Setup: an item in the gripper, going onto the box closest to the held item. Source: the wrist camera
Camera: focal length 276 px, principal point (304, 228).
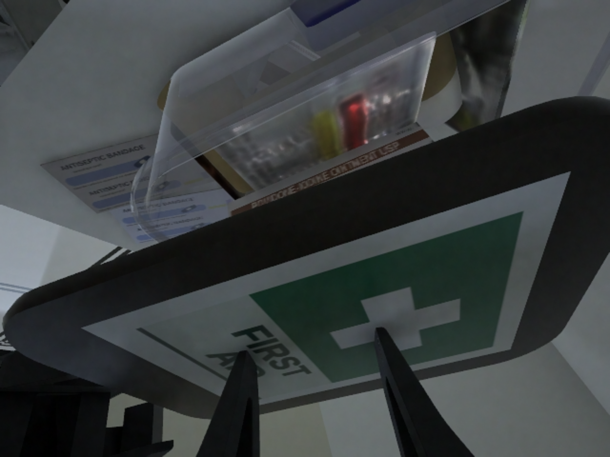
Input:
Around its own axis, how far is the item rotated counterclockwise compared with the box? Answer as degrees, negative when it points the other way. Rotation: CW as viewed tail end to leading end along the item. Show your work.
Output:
Across its leading end, its midline runs from (130, 381) to (584, 261)
Matched to the box, that would run from (133, 382) to (585, 258)
So it's rolled about 1° clockwise
Answer: -1
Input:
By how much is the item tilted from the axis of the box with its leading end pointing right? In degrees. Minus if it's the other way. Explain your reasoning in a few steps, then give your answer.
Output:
Leading end at (322, 330)
10 mm back along its center line: (326, 355)
If it were straight, that would be at (330, 356)
The difference has a component of 2.7 px left
At about 2.63 px/mm, that's 2.7 / 2.63 = 1.0 mm
Its tail end leans asin(1.0 / 10) = 6° that way, so its leading end points right
Answer: 6
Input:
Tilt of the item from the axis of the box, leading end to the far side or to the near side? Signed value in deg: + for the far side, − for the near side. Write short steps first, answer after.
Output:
Leading end at (322, 330)
10 mm back along its center line: (326, 355)
If it were straight, that would be at (330, 356)
The difference has a component of 1.7 px to the near side
At about 0.75 px/mm, that's 1.7 / 0.75 = 2.3 mm
Its tail end leans asin(2.3 / 10) = 13° that way, so its leading end points to the far side
Answer: 13
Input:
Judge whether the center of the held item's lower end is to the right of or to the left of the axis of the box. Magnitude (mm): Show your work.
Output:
Leading end at (322, 330), box at (380, 199)
Gap along the axis ≈ 44.2 mm
Pushed straight on, it lands at (296, 242)
Its miss has a component of 93.9 px left
Scale that way ≈ 2.12 px/mm
Offset = 93.9 / 2.12 = 44.3 mm
Answer: Left, 44.3 mm
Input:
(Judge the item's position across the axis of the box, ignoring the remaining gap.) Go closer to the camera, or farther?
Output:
Closer.
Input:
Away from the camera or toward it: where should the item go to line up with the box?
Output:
Toward it
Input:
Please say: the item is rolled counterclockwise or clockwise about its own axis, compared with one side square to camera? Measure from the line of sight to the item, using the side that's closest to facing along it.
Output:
Counterclockwise
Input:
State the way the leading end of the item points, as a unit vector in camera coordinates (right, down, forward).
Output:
[-0.08, -0.67, 0.74]
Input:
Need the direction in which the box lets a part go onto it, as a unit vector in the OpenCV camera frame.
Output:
[-0.26, -0.77, 0.58]
